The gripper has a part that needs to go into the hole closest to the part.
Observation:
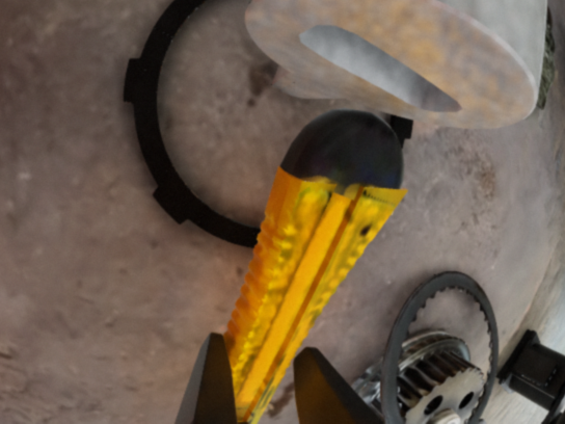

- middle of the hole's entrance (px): (385, 75)
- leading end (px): (374, 116)
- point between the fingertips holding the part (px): (254, 347)
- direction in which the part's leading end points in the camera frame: [0.41, -0.91, -0.02]
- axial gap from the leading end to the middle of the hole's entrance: 4.5 mm
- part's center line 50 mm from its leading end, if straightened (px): (321, 276)
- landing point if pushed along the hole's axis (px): (378, 102)
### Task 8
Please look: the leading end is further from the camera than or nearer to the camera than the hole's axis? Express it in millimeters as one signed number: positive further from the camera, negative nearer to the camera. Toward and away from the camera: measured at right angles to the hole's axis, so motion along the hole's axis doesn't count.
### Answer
24.5
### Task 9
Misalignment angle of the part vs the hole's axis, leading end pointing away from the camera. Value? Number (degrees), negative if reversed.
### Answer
-1
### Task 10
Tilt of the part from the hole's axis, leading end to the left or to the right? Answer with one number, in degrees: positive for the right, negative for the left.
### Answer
6
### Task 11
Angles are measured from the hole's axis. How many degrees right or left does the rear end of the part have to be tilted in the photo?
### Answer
6° right.
